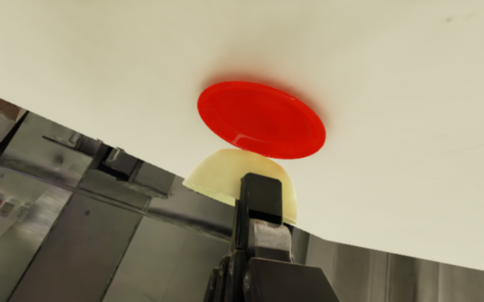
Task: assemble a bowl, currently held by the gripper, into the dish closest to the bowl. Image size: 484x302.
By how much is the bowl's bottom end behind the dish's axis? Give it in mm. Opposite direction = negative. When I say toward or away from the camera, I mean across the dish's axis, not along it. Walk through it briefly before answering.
Leading end at x=254, y=158, dish at x=257, y=128
Gap along the axis ≈ 22.8 mm
Pushed straight in, it lands at x=262, y=132
Its miss has a component of 2.2 px away from the viewer
Scale that way ≈ 0.62 px/mm
Offset = 2.2 / 0.62 = 3.5 mm
Answer: 3.5

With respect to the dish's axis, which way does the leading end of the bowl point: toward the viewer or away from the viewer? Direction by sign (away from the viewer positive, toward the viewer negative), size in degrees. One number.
-5

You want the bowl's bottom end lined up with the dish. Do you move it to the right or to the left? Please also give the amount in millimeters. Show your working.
Leading end at x=254, y=158, dish at x=257, y=128
Gap along the axis ≈ 22.8 mm
Pushed straight in, it lands at x=262, y=132
Its miss has a component of 6.6 px to the right
Scale that way ≈ 1.32 px/mm
Offset = 6.6 / 1.32 = 5.0 mm
Answer: left, 5.0 mm

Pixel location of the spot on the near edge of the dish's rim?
x=267, y=92

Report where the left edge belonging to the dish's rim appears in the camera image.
x=202, y=110

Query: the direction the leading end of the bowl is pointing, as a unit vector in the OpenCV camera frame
[0.32, -0.90, 0.28]
